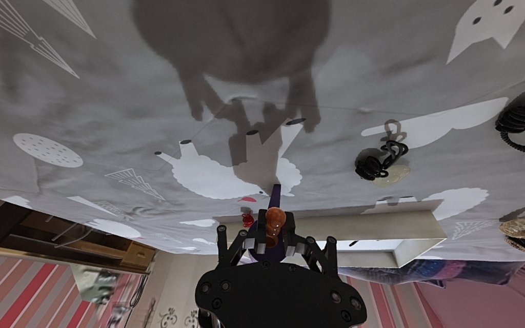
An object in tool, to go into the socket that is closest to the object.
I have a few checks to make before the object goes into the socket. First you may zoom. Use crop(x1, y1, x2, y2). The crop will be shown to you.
crop(210, 170, 310, 270)
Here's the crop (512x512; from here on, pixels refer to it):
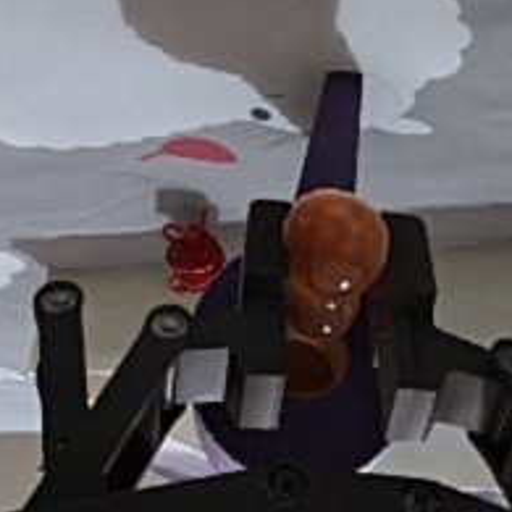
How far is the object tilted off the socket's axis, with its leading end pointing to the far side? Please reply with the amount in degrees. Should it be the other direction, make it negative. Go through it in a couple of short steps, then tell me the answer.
Leading end at [307, 334]
30 mm back along its center line: [337, 231]
If it were straight, that would be at [319, 280]
The difference has a component of 55.3 px to the far side
At about 5.97 px/mm, that's 55.3 / 5.97 = 9.3 mm
Its back end leans asin(9.3 / 30) = 18° that way, so its leading end points to the near side
Final answer: -18
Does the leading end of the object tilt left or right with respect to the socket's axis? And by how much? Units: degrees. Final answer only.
left, 2°
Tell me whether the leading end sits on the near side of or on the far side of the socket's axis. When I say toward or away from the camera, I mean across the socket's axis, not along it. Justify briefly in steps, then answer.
Leading end at [307, 334], socket at [301, 350]
Gap along the axis ≈ 1.9 mm
Pushed straight in, it lands at [306, 337]
Its miss has a component of 14.0 px to the far side
Scale that way ≈ 5.55 px/mm
Offset = 14.0 / 5.55 = 2.5 mm
Final answer: far side
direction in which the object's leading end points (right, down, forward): [-0.14, 0.82, 0.55]
